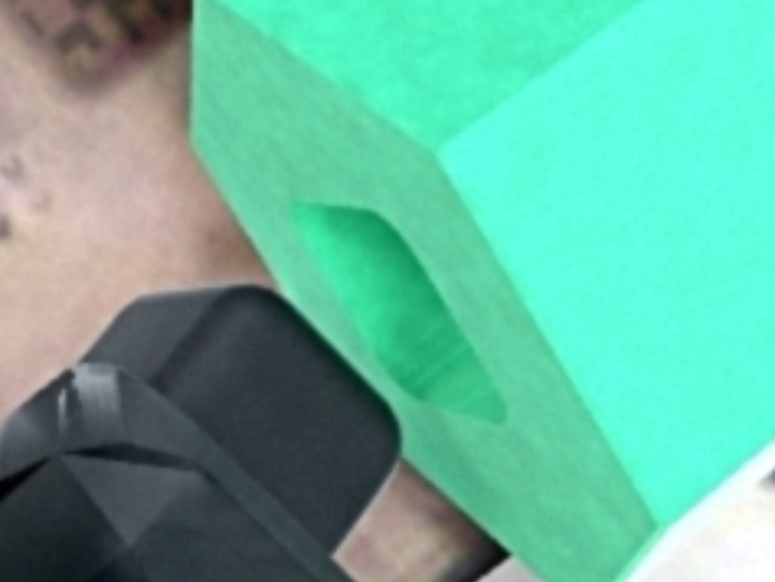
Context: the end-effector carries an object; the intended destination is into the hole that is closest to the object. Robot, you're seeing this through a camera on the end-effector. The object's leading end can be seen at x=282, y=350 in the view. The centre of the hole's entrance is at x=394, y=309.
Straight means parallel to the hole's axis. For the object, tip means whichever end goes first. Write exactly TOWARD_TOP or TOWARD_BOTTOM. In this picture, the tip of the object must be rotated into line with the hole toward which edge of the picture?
TOWARD_BOTTOM

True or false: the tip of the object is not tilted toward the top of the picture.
False

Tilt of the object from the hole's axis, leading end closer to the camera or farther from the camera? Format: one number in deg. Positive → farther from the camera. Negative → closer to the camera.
7

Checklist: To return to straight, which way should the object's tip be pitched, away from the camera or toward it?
The tip should be pitched 7° toward the camera.

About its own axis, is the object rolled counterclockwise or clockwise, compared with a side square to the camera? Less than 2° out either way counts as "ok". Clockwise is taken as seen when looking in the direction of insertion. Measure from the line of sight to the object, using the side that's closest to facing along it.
Clockwise

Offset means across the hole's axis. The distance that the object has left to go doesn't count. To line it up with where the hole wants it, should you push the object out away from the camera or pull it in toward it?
Push out

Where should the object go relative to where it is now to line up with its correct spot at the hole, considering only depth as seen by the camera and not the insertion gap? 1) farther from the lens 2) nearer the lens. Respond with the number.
1

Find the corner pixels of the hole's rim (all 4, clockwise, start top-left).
x=277, y=199, x=389, y=211, x=524, y=432, x=398, y=393

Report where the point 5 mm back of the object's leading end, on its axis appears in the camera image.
x=242, y=401

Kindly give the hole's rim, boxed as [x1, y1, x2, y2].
[277, 199, 524, 432]

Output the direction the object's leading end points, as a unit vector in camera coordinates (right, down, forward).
[0.58, -0.69, 0.44]

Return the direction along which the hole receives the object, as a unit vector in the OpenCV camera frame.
[0.78, -0.54, 0.31]

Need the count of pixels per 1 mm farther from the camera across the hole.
3.6

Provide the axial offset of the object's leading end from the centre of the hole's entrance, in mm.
10.3 mm

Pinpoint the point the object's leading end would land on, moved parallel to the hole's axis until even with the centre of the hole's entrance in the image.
x=388, y=271

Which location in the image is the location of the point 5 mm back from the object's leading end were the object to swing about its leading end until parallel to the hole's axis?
x=229, y=389
